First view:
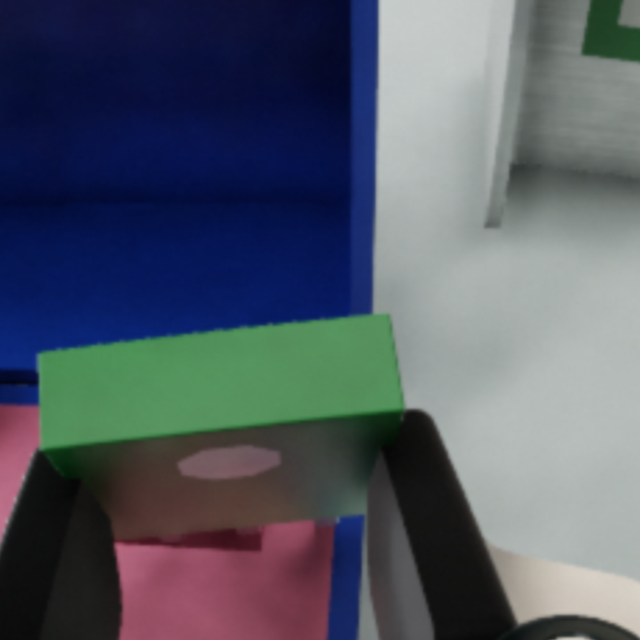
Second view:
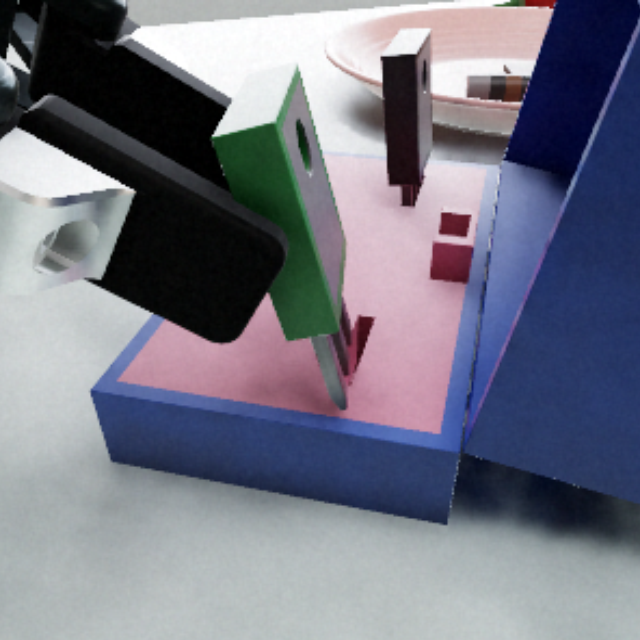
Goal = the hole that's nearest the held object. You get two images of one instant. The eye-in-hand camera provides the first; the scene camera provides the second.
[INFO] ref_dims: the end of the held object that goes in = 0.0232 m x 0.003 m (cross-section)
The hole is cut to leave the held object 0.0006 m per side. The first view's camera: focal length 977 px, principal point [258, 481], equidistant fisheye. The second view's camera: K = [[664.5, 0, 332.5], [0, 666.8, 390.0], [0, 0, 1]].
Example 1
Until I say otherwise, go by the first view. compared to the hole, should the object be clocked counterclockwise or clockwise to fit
clockwise
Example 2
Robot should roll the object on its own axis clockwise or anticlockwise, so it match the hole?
clockwise
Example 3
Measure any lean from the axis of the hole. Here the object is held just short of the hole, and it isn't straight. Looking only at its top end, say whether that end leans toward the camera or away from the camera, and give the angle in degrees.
Toward the camera, 15°
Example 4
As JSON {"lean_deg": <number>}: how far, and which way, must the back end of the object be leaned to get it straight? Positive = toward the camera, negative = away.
{"lean_deg": -15}
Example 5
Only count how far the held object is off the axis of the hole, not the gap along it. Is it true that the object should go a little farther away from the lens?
Yes
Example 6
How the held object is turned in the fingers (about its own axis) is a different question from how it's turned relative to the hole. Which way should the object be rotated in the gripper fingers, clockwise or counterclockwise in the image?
Clockwise
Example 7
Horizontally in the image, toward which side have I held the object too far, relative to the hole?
The right.
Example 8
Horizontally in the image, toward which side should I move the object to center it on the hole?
The left.
